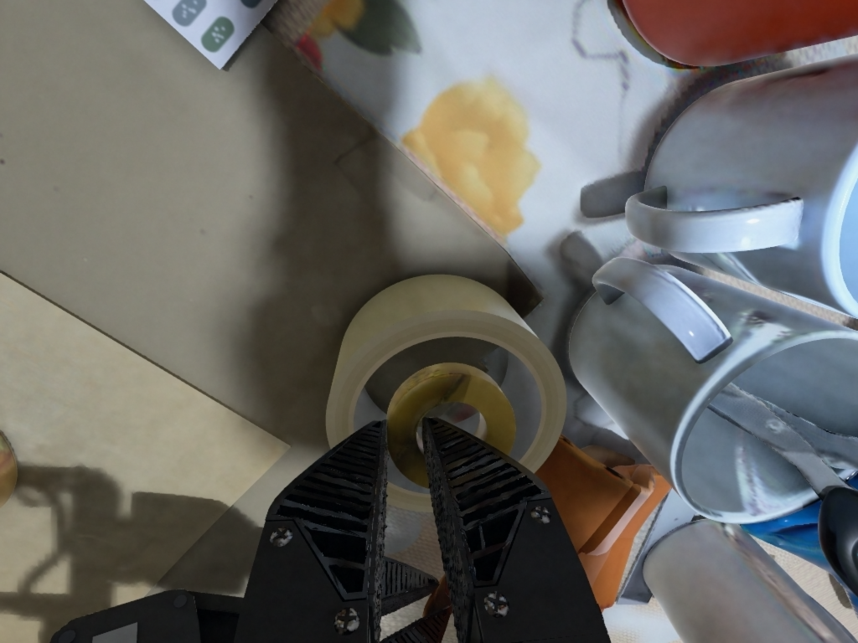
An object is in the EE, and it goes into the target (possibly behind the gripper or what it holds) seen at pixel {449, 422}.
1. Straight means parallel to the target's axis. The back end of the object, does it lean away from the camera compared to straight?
No
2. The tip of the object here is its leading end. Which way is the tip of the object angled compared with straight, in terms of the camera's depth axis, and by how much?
Away from the camera, 7°
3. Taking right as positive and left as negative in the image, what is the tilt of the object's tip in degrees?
-2°
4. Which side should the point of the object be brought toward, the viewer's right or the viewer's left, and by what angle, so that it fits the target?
The viewer's right, 2°
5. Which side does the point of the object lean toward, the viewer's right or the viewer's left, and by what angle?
The viewer's left, 2°
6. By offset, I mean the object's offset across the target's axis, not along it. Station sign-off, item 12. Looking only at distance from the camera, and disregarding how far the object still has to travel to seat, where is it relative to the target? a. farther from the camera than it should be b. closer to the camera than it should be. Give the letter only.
b
